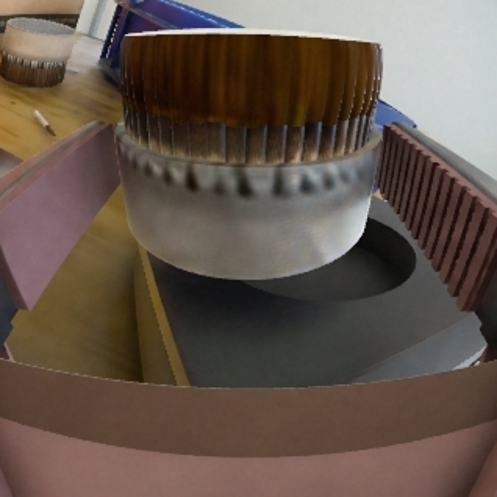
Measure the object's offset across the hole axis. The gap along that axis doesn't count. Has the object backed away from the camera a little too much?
No
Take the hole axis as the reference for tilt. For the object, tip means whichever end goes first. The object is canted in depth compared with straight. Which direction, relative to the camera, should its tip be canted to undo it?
Toward the camera
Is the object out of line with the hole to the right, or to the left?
left
